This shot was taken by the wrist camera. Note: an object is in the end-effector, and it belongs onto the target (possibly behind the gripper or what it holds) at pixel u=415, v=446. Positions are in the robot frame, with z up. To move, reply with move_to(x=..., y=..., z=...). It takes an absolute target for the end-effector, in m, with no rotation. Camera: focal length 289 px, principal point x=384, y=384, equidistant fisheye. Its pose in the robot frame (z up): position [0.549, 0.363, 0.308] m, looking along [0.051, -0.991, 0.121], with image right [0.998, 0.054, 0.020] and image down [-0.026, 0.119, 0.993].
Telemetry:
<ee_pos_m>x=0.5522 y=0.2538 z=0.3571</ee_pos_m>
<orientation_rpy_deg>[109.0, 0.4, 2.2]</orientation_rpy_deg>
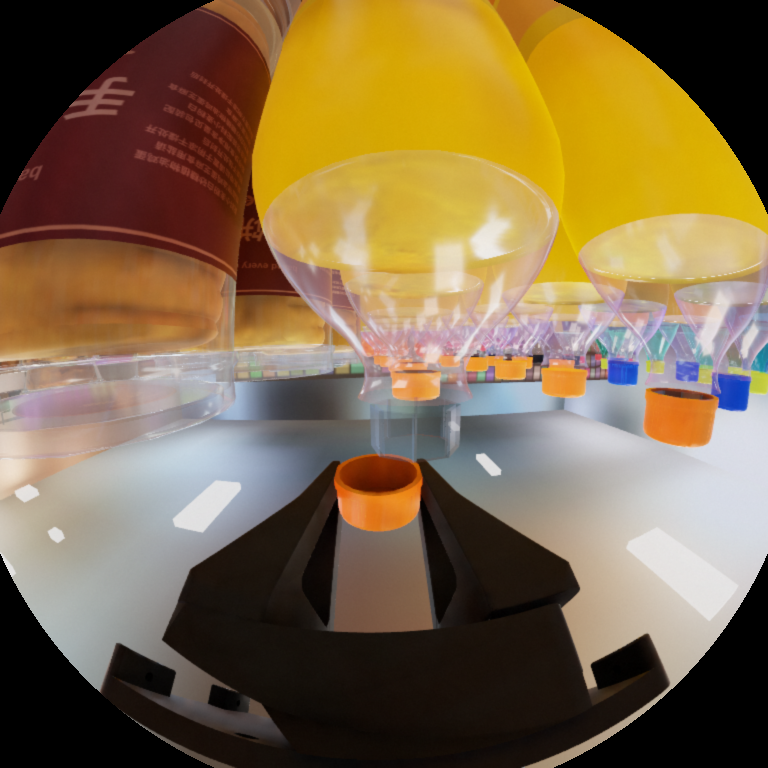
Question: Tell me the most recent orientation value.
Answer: [109.0, 0.4, 2.2]

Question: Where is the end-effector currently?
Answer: x=0.5522 y=0.2538 z=0.3571

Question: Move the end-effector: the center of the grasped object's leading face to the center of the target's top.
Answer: move_to(x=0.5630, y=0.2677, z=0.3429)
